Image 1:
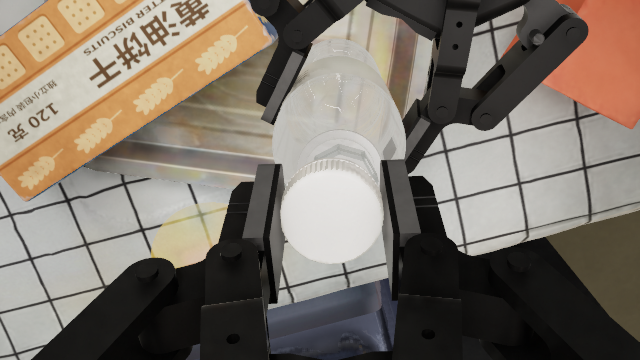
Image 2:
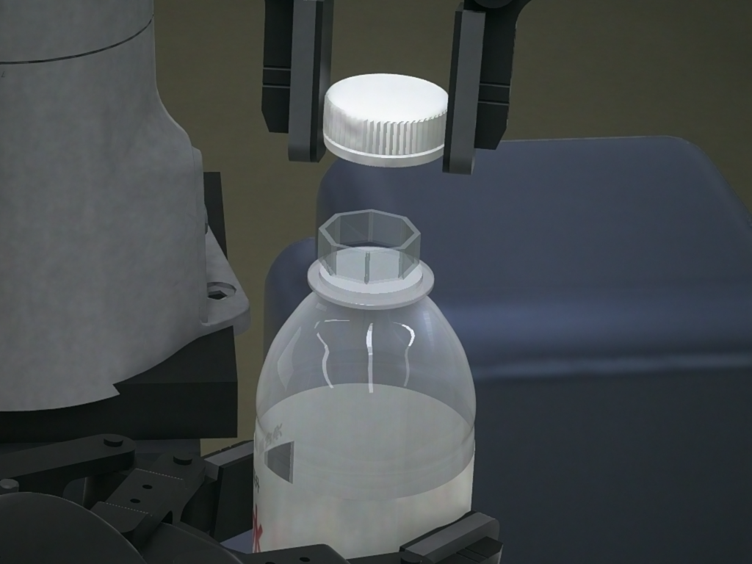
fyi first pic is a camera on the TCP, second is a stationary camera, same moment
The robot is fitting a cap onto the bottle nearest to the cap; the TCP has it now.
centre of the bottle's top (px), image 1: (342, 184)
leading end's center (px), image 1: (332, 203)
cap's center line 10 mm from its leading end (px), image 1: (331, 216)
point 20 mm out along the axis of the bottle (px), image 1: (343, 205)
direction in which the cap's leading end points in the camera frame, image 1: [0.03, -0.34, 0.94]
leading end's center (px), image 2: (385, 143)
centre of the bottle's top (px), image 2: (369, 231)
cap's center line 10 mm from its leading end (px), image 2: (388, 103)
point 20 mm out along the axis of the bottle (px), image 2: (372, 154)
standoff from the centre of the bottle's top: 24.5 mm
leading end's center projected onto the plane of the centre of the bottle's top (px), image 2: (382, 237)
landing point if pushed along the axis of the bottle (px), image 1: (332, 177)
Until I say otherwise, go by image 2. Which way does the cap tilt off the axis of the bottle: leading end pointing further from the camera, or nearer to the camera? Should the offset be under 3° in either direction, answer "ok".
ok
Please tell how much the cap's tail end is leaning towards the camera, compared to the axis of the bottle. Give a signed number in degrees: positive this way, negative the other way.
-1
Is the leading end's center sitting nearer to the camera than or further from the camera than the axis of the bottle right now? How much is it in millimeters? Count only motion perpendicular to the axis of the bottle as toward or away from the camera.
nearer, 3.0 mm
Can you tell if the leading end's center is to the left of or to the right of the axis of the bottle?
right
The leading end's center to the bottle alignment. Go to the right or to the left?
left
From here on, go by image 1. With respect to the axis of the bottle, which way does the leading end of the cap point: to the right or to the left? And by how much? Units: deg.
0°
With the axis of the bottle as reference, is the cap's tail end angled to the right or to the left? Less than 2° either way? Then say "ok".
ok
